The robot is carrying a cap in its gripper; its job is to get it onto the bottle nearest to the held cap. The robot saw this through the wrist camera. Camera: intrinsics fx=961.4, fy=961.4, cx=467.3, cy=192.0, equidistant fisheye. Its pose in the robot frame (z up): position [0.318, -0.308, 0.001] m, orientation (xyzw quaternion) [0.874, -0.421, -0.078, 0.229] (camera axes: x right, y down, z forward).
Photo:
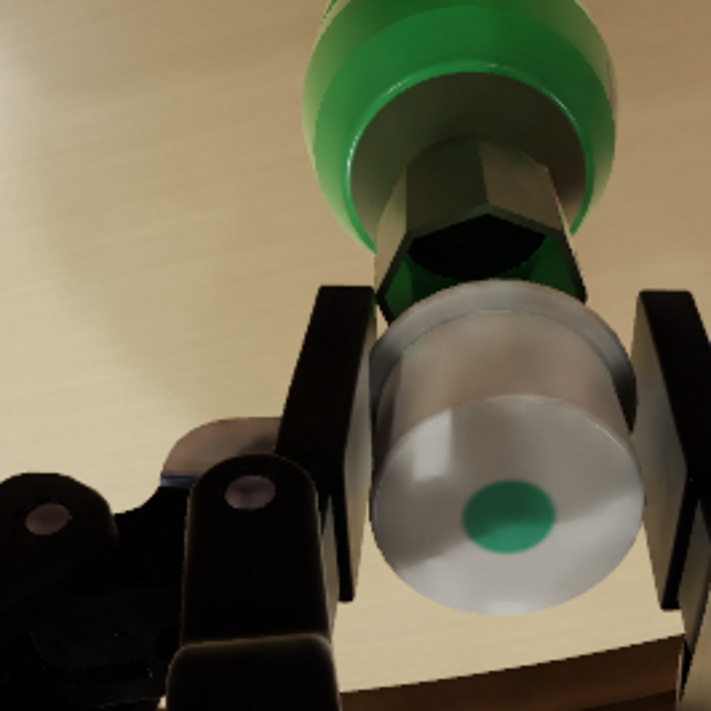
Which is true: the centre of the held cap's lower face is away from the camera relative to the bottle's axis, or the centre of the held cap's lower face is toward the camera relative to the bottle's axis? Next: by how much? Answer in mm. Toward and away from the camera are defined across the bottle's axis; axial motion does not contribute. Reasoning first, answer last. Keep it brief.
Leading end at (496, 406), bottle at (481, 299)
Gap along the axis ≈ 14.6 mm
Pushed straight on, it lands at (488, 339)
Its miss has a component of 40.4 px away from the camera
Scale that way ≈ 5.87 px/mm
Offset = 40.4 / 5.87 = 6.9 mm
Final answer: away, 6.9 mm
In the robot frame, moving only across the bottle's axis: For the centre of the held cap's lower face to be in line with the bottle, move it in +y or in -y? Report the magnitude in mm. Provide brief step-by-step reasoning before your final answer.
Move right ≈ -0.3 mm, along [0.72, -0.70, 0.00]
Move away from the camera ≈ -6.9 mm, along [-0.70, -0.72, 0.00]
y: -0.3 × -0.7 + -6.9 × -0.72 = 5.2 mm
Final answer: +y, 5.2 mm
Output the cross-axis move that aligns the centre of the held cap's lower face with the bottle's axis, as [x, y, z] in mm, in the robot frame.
[4.6, 5.1, 0.0]
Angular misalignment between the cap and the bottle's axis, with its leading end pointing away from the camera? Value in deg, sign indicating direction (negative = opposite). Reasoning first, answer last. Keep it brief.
Leading end at (496, 406)
20 mm back along its center line: (508, 499)
If it were straight, that would be at (511, 521)
The difference has a component of 20.5 px toward the camera
At about 6.05 px/mm, that's 20.5 / 6.05 = 3.4 mm
Its back end leans asin(3.4 / 20) = 10° that way, so its leading end points away from the camera
Final answer: 10
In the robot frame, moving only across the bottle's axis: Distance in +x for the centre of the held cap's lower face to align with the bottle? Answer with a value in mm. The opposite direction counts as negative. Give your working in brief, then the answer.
Move right ≈ -0.3 mm, along [0.72, -0.70, 0.00]
Move away from the camera ≈ -6.9 mm, along [-0.70, -0.72, 0.00]
x: -0.3 × 0.72 + -6.9 × -0.7 = 4.6 mm
Final answer: 4.6
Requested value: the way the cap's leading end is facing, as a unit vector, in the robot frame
[-0.12, -0.12, -0.99]
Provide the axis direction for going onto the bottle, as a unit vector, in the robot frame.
[0.00, 0.00, -1.00]
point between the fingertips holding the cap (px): (502, 350)
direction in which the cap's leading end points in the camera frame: [-0.04, -0.31, 0.95]
